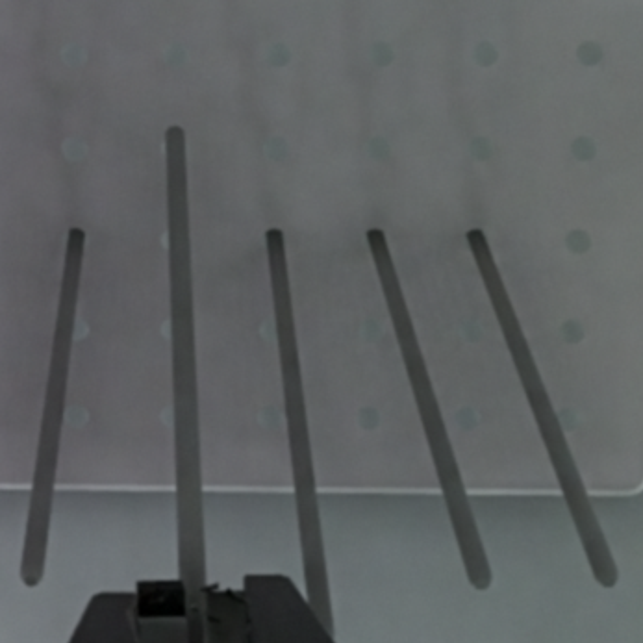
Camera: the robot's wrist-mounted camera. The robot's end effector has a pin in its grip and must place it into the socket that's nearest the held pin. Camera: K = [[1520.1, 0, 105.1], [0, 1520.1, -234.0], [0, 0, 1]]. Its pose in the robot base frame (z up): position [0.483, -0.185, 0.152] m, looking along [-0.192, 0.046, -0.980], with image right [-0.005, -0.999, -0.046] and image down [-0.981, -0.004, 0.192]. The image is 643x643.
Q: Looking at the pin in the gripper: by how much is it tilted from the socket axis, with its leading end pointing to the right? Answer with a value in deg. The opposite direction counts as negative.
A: -1

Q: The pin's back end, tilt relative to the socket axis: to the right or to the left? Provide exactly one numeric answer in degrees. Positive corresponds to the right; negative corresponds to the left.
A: 1

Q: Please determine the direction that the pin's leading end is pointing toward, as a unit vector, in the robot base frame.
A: [0.22, 0.03, -0.98]

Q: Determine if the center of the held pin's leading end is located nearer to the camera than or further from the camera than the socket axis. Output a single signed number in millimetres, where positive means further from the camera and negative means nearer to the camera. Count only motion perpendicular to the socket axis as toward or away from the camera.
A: 0.4

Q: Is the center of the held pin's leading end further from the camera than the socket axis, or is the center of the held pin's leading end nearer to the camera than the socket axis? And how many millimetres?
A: further, 0.4 mm

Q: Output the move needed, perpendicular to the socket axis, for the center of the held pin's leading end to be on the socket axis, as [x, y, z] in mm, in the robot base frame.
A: [0.4, -0.1, 0.0]

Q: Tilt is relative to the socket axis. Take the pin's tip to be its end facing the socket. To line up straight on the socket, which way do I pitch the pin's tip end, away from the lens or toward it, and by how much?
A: Away from the lens, 12°

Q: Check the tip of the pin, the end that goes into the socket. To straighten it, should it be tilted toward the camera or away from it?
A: Away from it

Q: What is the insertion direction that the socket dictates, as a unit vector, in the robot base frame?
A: [0.00, 0.00, -1.00]

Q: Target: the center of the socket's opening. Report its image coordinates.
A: (175, 54)

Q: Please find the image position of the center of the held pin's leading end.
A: (174, 129)

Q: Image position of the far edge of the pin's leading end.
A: (174, 137)

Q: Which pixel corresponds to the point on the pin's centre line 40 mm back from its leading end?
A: (190, 525)

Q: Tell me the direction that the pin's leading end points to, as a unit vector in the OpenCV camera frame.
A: [0.02, -0.40, 0.92]

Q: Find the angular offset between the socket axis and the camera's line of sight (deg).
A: 22°

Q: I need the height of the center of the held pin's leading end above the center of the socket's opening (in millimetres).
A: 16.2 mm

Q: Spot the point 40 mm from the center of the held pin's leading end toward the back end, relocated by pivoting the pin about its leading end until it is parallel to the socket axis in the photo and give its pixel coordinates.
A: (174, 410)

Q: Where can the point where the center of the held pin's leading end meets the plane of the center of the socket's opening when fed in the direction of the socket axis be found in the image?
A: (175, 58)
